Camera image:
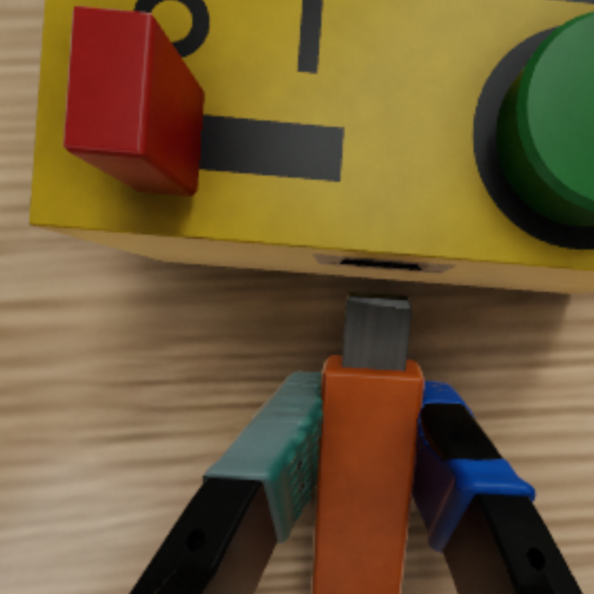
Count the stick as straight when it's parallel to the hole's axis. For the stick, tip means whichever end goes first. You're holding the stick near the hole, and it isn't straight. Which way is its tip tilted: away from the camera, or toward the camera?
toward
